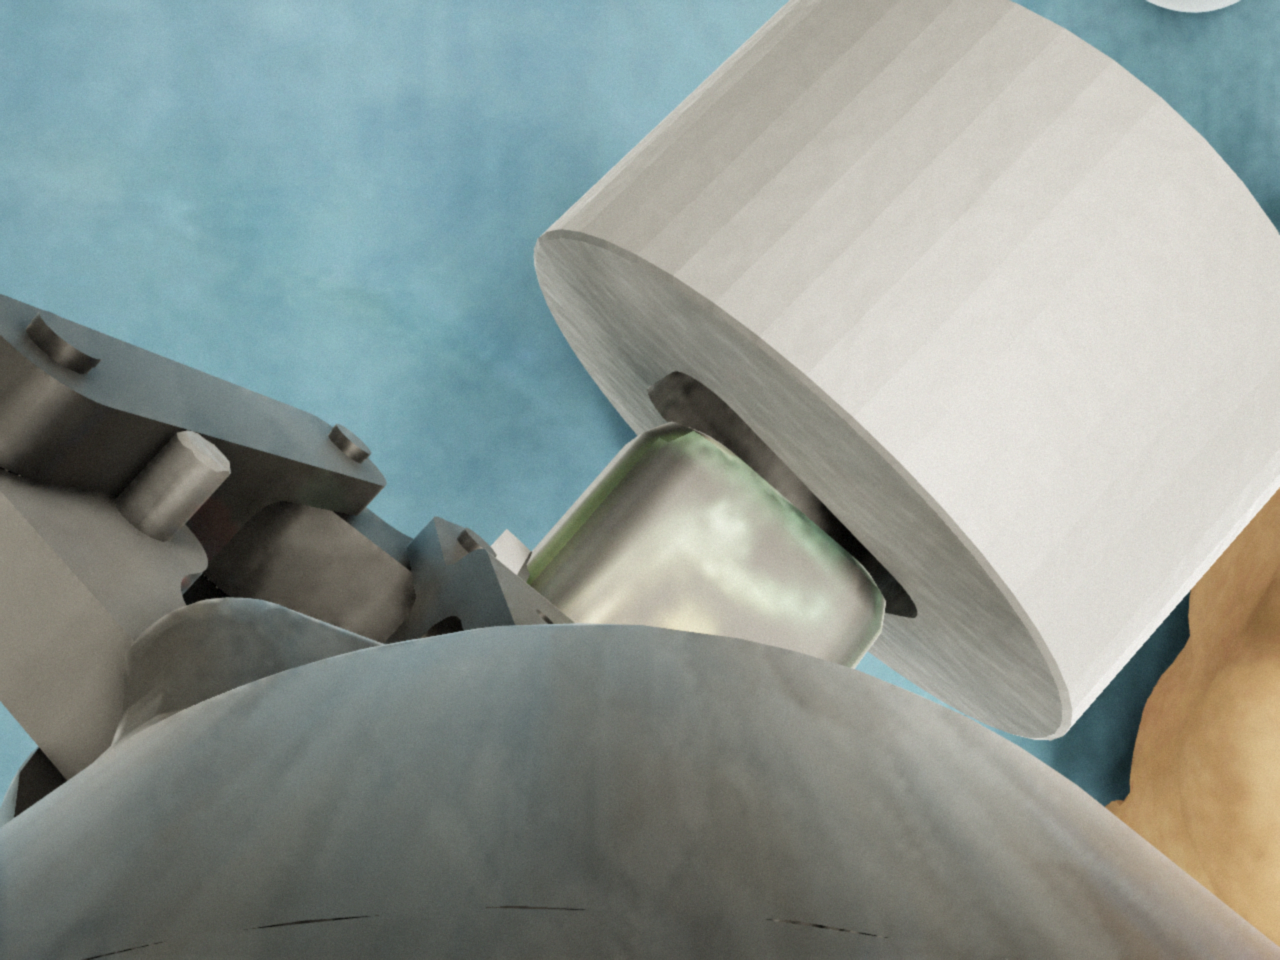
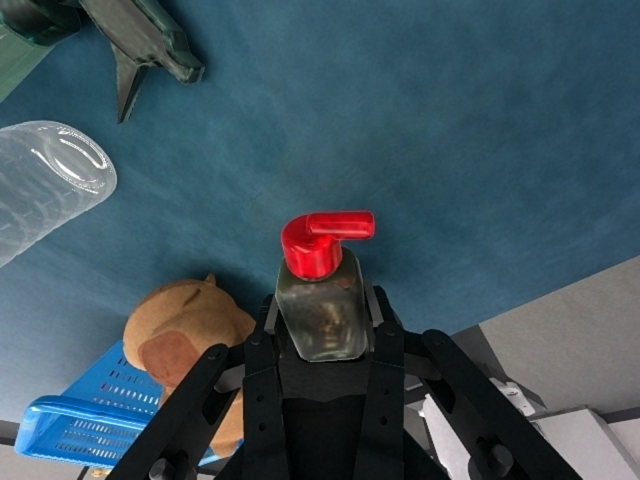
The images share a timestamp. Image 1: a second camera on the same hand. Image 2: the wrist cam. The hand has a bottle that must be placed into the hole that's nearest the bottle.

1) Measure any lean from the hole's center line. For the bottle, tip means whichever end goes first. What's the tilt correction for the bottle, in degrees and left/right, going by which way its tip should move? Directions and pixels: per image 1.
4.8° right
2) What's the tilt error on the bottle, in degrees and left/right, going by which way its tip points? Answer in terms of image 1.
4.8° left
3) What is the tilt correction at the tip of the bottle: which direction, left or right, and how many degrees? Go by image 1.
Right, 4.8°
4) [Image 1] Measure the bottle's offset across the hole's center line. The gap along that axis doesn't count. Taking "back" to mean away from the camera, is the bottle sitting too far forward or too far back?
too far forward
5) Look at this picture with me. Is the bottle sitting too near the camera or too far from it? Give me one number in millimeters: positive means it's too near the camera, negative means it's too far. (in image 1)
+3.8 mm
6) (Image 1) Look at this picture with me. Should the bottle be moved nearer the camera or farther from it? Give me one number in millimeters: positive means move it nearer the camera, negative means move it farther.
-3.8 mm
